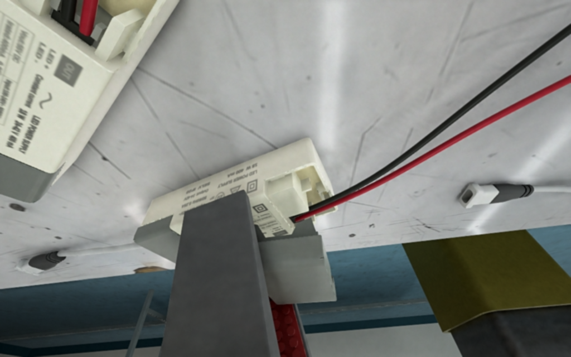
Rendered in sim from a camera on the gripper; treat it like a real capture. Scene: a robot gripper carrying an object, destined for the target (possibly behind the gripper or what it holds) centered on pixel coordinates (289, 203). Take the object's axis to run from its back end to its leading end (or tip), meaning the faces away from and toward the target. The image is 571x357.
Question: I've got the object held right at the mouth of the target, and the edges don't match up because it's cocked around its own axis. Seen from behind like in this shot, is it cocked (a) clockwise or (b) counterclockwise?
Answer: a
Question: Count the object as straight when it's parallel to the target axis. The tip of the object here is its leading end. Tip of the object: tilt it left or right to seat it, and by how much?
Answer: Left by 3.9°
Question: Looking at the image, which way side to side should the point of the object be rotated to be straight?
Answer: Left
